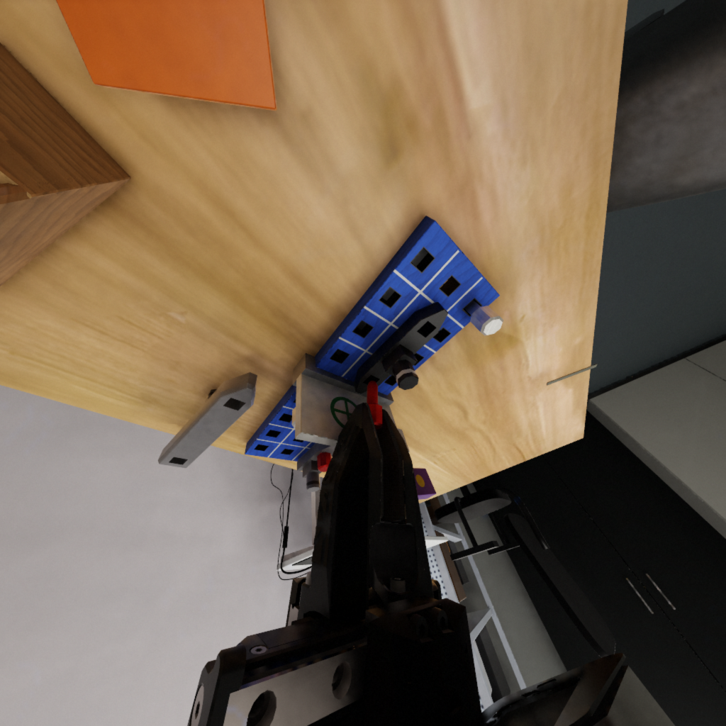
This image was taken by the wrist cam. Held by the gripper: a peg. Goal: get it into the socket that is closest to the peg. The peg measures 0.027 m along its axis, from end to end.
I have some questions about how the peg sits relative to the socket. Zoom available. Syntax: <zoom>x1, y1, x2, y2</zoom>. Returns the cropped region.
<zoom>340, 350, 440, 450</zoom>
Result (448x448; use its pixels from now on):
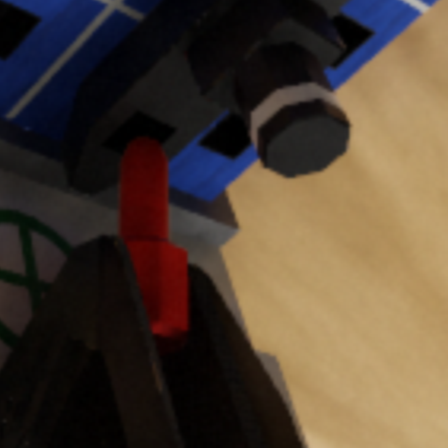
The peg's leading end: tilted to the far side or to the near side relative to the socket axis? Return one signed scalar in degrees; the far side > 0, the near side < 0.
-12
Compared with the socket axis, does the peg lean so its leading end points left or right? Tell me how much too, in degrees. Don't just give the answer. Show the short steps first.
Leading end at (144, 143)
20 mm back along its center line: (142, 288)
If it were straight, that would be at (180, 266)
The difference has a component of 43.3 px left
At about 8.28 px/mm, that's 43.3 / 8.28 = 5.2 mm
Its tail end leans asin(5.2 / 20) = 15° that way, so its leading end points right
Final answer: right, 15°
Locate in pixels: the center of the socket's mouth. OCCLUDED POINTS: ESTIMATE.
(139, 137)
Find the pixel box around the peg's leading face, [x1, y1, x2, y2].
[124, 134, 164, 152]
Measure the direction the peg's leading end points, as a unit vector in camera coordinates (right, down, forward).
[0.03, -0.84, 0.54]
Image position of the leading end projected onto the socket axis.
(142, 146)
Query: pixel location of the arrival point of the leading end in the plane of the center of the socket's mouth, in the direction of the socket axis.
(141, 134)
